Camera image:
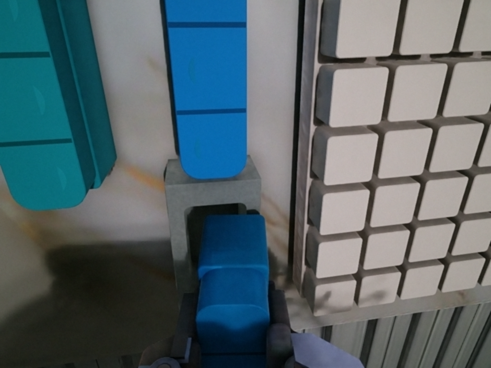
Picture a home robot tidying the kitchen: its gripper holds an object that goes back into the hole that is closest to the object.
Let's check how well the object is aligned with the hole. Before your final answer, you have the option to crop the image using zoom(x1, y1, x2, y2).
zoom(90, 108, 350, 368)
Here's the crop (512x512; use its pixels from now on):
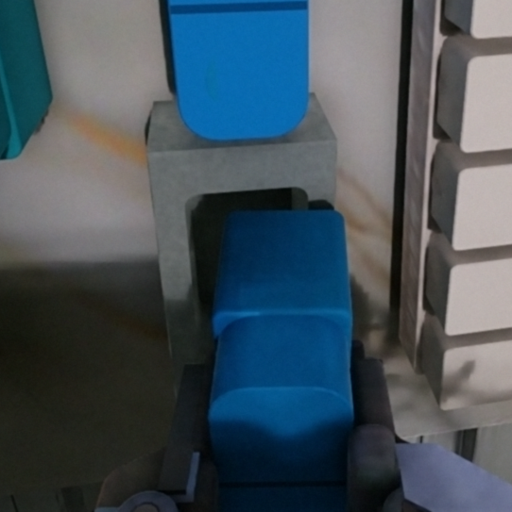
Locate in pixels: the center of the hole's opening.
(251, 287)
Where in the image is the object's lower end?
(286, 299)
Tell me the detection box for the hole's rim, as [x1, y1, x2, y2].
[183, 185, 308, 376]
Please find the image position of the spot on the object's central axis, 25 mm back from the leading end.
(285, 367)
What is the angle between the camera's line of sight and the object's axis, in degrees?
43
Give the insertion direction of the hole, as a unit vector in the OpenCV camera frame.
[-0.16, -0.44, 0.89]
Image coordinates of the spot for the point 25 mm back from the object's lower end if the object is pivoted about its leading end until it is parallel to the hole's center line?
(299, 361)
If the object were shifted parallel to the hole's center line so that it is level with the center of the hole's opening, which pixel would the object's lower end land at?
(284, 288)
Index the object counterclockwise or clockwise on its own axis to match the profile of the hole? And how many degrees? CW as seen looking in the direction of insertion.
1° clockwise
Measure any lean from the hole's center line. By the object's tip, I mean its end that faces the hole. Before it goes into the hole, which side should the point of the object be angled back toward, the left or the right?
It should be angled back toward the left.
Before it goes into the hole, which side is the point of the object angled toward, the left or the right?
It's angled toward the right.
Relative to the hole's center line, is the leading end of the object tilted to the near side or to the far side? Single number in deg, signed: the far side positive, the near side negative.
-3
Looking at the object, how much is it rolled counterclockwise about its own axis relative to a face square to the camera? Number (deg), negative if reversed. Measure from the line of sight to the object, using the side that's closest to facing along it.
2
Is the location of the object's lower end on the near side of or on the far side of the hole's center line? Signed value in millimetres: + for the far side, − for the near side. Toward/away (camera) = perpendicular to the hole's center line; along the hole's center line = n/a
2.7
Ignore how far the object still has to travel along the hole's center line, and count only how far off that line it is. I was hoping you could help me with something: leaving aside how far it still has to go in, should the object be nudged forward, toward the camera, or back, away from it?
forward
